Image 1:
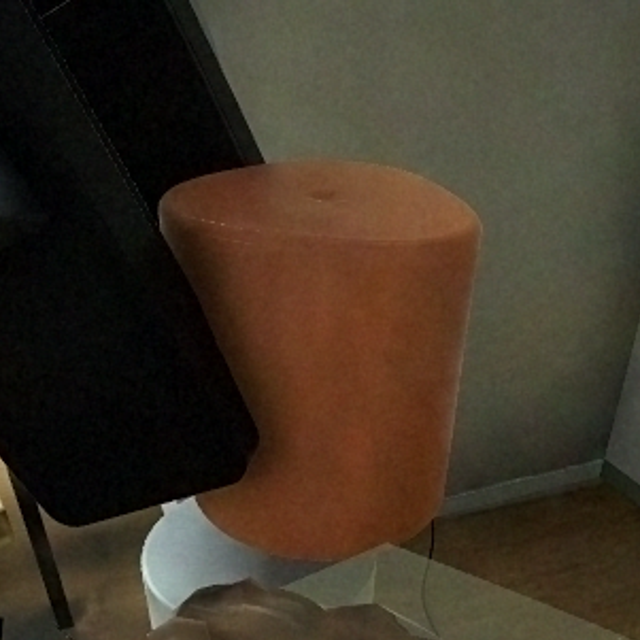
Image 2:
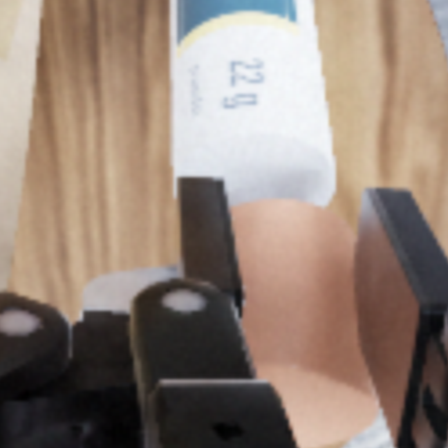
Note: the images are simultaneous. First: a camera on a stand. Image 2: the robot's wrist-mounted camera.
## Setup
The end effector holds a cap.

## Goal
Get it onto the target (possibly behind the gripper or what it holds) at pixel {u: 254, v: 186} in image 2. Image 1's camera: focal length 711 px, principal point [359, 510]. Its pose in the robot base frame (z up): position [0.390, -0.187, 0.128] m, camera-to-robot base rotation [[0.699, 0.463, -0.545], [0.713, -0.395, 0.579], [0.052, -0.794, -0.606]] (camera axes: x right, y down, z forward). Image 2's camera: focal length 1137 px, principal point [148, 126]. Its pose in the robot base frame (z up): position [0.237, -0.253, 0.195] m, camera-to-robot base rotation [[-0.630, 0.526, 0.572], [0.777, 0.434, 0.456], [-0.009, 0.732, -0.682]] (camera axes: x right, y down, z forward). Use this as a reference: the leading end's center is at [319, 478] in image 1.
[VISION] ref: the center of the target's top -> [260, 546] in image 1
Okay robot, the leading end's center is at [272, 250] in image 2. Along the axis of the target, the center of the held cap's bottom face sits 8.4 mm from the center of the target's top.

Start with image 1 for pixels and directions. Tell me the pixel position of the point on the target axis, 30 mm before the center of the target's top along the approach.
[250, 292]

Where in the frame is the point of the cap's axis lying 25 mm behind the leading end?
[326, 251]

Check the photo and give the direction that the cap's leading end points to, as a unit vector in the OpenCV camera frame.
[-0.06, 0.79, 0.62]

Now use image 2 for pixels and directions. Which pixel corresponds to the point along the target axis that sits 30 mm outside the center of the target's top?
[265, 343]

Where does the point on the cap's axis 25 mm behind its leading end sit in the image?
[281, 386]

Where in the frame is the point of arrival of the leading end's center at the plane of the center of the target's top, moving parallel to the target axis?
[268, 210]

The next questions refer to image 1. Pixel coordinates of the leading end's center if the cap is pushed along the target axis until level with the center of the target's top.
[318, 536]

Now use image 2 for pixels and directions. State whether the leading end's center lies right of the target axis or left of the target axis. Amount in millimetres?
Right, 2.1 mm

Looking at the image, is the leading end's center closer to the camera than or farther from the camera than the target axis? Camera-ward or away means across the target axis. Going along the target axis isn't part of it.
Farther

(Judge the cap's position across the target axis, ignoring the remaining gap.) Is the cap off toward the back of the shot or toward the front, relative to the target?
Toward the back
